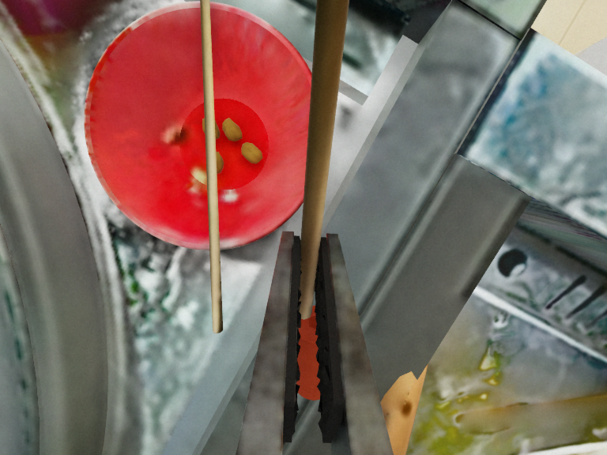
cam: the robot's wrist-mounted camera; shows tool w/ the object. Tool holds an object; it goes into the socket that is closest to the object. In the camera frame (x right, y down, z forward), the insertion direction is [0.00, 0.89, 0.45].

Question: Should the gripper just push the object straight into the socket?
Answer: No. Tilt the object's tail end 3 deg left and 11 deg to the far side, pivoting on its leading end. Shift the object 5 mm right and 7 mm to the far side. Then push it straight in.
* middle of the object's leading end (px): (303, 314)
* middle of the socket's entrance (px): (315, 322)
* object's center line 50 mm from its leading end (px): (312, 220)
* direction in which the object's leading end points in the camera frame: [-0.05, 0.79, 0.61]
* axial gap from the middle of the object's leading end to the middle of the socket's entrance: 11 mm
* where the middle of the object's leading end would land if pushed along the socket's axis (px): (303, 333)
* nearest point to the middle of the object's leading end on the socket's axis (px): (315, 303)
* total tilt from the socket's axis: 11 deg
